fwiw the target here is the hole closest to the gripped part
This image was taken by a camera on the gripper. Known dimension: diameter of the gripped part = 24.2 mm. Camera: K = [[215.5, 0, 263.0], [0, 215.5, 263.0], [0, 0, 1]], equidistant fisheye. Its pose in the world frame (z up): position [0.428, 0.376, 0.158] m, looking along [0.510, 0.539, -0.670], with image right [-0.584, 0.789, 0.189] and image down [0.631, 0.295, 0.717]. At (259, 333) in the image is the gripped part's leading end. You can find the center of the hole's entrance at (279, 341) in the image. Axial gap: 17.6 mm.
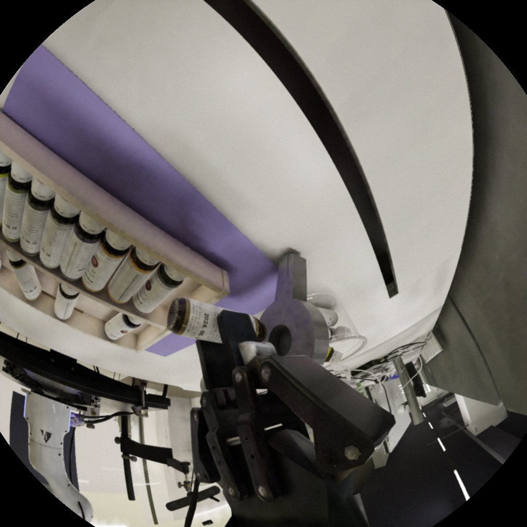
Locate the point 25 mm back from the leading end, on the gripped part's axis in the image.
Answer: (232, 328)
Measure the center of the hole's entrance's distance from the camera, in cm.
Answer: 17.7 cm
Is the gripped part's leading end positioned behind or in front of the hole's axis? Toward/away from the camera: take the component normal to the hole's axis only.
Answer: Behind
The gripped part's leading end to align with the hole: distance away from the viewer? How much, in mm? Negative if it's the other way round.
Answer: -4.4
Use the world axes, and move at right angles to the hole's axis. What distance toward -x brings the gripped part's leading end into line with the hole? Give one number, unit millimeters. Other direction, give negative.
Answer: 1.6
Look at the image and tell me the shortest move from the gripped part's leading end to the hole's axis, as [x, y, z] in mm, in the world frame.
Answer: [-1.6, 0.0, 6.1]
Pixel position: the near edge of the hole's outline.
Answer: (291, 342)
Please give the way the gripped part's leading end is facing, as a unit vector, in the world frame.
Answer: [0.08, 1.00, -0.01]
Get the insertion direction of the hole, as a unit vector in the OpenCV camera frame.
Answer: [0.79, 0.30, 0.54]
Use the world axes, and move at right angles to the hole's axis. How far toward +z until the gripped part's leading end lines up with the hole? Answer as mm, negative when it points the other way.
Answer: 6.1
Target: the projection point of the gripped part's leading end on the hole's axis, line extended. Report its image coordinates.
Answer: (261, 339)
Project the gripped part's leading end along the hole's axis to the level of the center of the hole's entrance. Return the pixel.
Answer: (276, 335)
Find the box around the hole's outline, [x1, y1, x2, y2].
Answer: [268, 324, 291, 358]
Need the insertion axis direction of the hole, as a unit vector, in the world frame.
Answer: [0.00, 1.00, 0.00]
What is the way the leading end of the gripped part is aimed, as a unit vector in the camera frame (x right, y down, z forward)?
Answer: [0.74, 0.33, 0.58]
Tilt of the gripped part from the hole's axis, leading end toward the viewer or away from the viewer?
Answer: Away
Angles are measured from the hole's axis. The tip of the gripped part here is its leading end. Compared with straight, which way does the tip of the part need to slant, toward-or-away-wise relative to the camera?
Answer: Toward the camera
